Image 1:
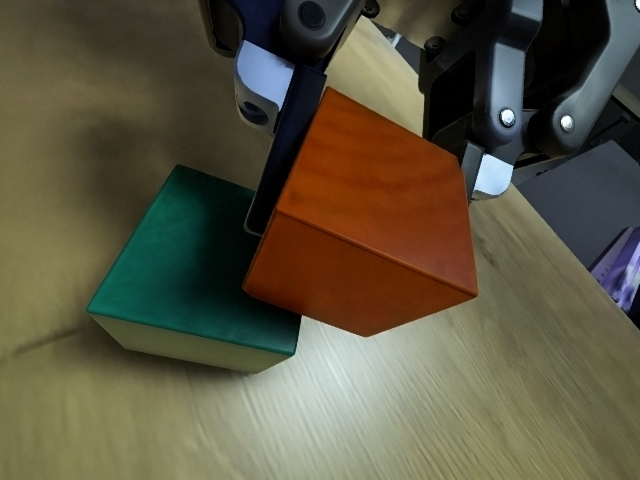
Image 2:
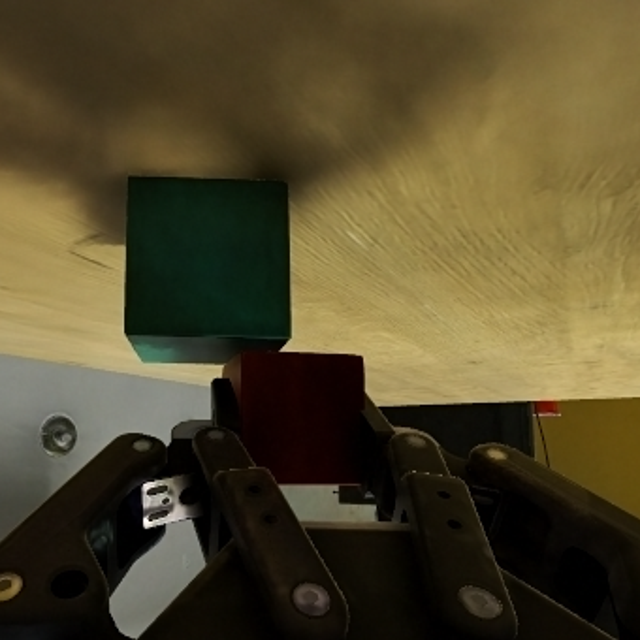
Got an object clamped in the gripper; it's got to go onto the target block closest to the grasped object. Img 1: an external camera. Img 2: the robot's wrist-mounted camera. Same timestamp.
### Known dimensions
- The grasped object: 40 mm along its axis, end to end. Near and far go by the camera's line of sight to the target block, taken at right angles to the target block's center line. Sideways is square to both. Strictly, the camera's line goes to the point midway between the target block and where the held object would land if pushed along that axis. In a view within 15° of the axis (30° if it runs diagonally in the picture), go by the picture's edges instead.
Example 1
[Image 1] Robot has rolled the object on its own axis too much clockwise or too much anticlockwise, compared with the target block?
clockwise
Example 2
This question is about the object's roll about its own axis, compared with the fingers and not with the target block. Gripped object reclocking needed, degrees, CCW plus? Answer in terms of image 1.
+6°
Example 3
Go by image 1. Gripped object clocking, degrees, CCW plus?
-6°
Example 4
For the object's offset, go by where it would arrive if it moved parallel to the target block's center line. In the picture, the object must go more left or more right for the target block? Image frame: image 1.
More left
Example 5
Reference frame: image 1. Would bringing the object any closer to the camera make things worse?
No
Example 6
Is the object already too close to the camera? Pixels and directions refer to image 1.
No
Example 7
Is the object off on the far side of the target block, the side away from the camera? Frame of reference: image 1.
Yes
